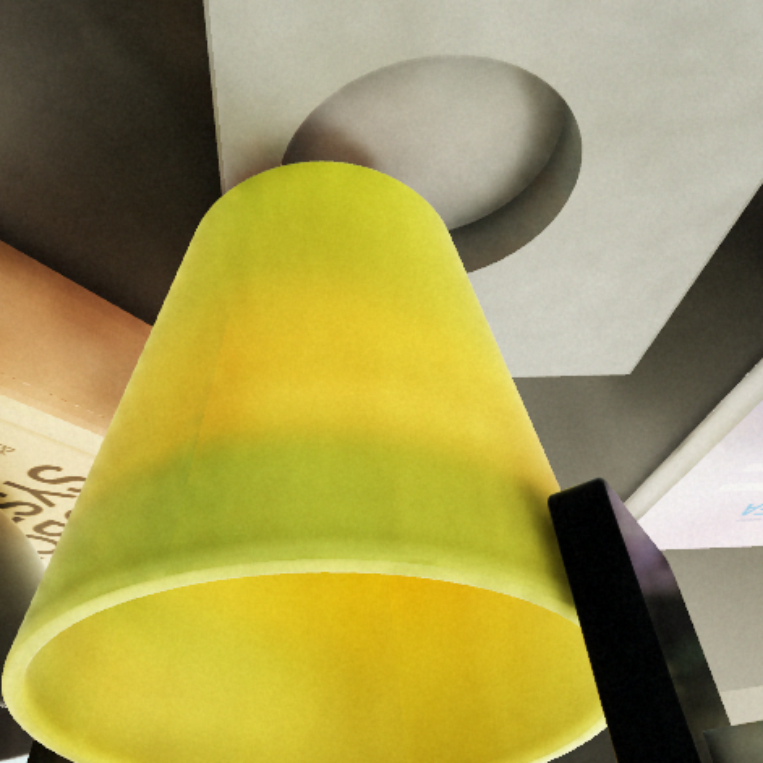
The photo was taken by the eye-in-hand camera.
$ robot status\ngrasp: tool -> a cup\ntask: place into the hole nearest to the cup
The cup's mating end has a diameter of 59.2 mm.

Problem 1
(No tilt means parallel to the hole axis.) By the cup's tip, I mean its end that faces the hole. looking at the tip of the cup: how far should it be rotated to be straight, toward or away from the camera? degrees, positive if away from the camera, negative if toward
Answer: -11°

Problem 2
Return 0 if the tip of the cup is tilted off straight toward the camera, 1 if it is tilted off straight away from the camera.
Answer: 1

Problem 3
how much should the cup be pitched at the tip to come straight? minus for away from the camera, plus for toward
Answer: +11°

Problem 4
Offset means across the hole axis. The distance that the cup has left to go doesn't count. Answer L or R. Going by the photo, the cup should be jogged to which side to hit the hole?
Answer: R

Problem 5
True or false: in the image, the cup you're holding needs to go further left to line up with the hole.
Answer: False

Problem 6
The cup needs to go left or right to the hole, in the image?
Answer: Right

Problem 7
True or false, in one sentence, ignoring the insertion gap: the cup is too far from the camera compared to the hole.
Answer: True, it is too far from the camera.

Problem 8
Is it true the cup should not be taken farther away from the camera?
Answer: Yes
